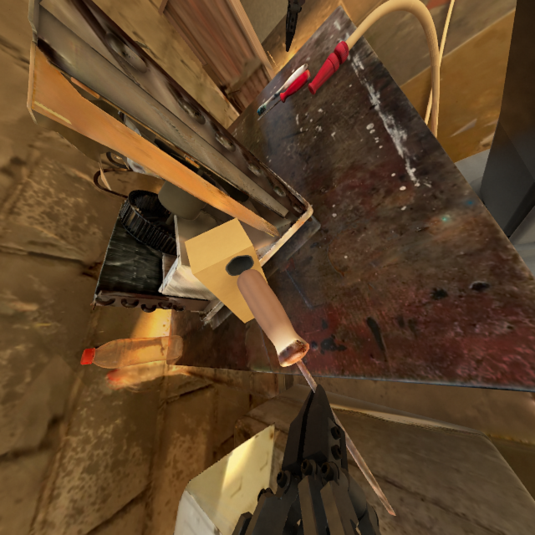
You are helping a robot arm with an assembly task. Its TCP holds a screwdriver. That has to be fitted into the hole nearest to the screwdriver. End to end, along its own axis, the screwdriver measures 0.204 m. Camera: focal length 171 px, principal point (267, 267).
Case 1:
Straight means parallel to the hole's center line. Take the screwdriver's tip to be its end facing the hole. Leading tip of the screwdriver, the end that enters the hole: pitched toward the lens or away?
Toward the lens

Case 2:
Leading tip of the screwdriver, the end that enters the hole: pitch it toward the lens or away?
Away

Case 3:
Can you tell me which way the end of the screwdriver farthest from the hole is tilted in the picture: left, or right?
Right
